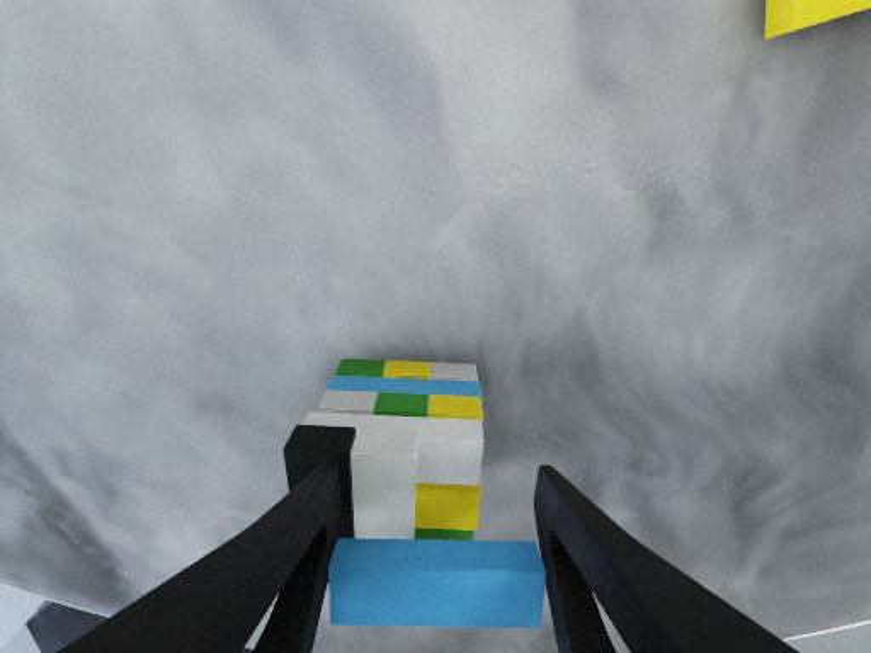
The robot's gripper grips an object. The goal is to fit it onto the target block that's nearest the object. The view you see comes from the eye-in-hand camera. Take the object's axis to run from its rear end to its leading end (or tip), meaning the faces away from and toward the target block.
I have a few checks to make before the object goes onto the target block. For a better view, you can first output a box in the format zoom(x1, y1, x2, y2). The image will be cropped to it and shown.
zoom(290, 363, 580, 653)
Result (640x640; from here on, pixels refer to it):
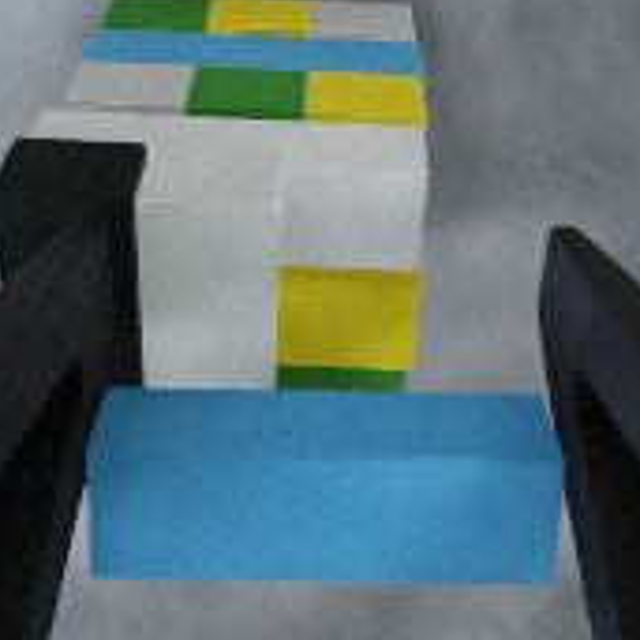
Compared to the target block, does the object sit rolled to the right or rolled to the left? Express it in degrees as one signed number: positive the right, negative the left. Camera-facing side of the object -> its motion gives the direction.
-1
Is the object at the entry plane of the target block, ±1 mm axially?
No
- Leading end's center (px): [323, 448]
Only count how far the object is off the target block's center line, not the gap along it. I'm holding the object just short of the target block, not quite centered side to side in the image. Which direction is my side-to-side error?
Leftward.
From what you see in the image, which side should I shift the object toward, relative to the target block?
The right
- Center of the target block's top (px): [347, 327]
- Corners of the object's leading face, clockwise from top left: [106, 384], [543, 392], [534, 510], [110, 503]
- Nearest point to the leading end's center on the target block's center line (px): [348, 450]
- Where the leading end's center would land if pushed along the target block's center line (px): [326, 326]
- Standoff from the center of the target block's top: 17.6 mm
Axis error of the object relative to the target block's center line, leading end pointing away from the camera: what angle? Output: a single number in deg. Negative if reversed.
13
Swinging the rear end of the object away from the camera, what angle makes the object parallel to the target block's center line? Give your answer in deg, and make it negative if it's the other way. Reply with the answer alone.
13
